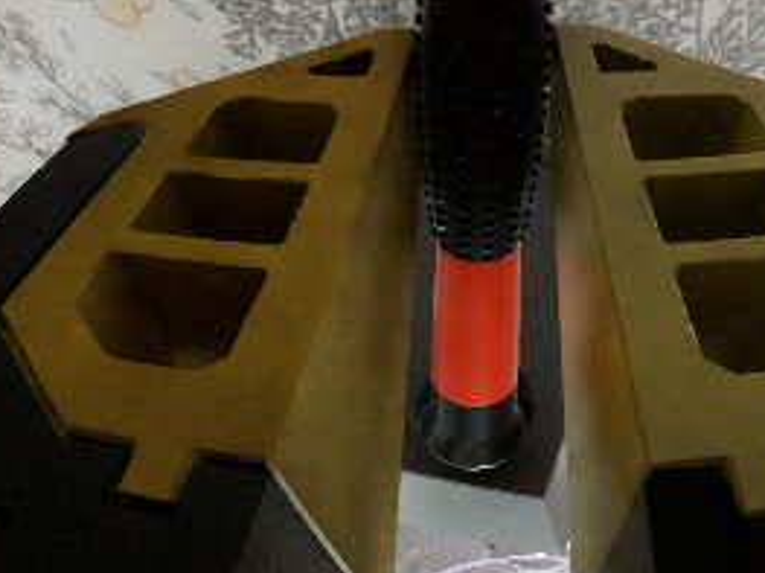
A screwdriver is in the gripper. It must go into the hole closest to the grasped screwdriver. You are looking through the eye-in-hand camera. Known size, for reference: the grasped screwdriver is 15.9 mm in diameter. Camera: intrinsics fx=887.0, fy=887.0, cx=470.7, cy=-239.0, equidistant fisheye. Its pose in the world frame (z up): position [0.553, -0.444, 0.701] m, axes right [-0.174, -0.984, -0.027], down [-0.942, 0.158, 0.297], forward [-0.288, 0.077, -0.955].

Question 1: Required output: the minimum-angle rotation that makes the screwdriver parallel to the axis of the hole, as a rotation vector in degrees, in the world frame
[0, -1, 11]
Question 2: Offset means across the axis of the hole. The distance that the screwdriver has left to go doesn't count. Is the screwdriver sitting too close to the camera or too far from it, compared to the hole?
Too close
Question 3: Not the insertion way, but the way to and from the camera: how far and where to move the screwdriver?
6 mm farther from the camera
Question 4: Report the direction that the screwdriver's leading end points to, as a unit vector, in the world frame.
[-0.98, 0.19, 0.02]
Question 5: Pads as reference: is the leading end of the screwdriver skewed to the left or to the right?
Left
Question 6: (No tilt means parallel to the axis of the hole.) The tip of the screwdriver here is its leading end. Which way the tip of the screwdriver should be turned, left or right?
It should be turned to the right.
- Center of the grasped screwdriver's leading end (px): x=472, y=431
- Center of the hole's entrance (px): x=474, y=406
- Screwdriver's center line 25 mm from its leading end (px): x=475, y=343
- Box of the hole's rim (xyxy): [414, 359, 534, 455]
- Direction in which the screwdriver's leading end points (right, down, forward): [-0.01, 0.96, 0.28]
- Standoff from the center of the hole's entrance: 2 mm
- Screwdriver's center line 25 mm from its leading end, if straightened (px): x=440, y=346
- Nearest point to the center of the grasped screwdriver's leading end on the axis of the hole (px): x=471, y=399
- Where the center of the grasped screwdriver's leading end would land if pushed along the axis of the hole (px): x=475, y=437
